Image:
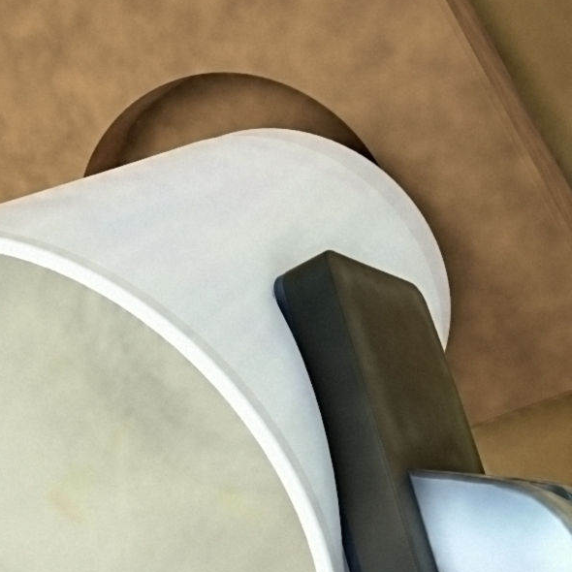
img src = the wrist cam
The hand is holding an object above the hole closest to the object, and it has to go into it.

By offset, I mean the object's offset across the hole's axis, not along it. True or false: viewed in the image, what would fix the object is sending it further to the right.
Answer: False

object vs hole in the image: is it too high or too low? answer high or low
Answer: low

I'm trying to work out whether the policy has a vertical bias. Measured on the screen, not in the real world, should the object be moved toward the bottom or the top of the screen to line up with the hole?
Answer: Top

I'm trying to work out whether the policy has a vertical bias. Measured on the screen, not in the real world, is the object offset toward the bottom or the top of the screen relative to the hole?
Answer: Bottom
